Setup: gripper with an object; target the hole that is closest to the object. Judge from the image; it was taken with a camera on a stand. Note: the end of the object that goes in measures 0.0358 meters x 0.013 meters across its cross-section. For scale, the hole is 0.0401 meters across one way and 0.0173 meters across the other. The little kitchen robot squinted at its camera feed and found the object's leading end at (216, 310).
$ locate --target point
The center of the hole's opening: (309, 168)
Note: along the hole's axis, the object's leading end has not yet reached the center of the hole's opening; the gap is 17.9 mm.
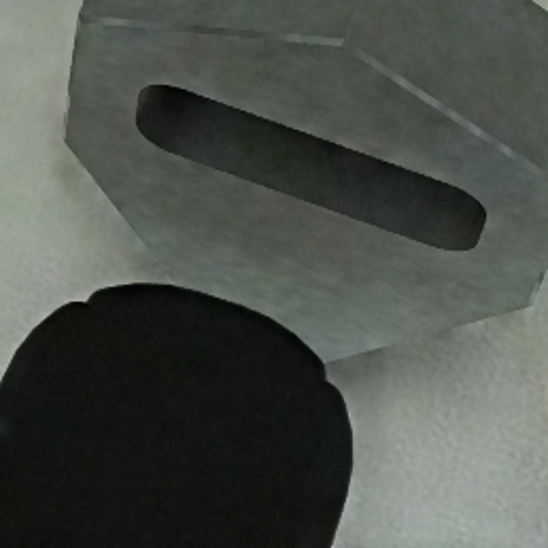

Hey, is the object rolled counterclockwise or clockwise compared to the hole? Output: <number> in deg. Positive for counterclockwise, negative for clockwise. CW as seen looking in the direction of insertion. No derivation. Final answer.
1
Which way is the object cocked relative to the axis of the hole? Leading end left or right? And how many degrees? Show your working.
Leading end at (216, 310)
20 mm back along its center line: (161, 473)
If it were straight, that would be at (154, 475)
The difference has a component of 6.7 px right
At about 9.45 px/mm, that's 6.7 / 9.45 = 0.7 mm
Its back end leans asin(0.7 / 20) = 2° that way, so its leading end points left
So: Left, 2°
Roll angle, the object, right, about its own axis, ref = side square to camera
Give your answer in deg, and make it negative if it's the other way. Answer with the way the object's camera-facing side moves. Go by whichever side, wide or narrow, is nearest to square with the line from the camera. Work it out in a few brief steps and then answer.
Across its leading end, its midline runs from (134, 284) to (298, 337)
Square to the camera, that would run from (134, 283) to (298, 338)
So it's rolled about 2° left
So: -2
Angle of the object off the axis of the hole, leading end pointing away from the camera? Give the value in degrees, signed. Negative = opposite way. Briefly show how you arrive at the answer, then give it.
Leading end at (216, 310)
20 mm back along its center line: (161, 473)
If it were straight, that would be at (154, 475)
The difference has a component of 3.9 px towards the camera
At about 3.19 px/mm, that's 3.9 / 3.19 = 1.2 mm
Its back end leans asin(1.2 / 20) = 3° that way, so its leading end points away from the camera
So: 3
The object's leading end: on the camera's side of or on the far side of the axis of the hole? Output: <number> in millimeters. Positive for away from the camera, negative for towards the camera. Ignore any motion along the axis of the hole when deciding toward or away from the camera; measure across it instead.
3.8
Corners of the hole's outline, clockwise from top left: (142, 74), (493, 200), (471, 260), (131, 138)
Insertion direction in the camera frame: [0.33, -0.83, 0.44]
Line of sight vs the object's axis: 65°
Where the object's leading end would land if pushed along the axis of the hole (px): (270, 169)
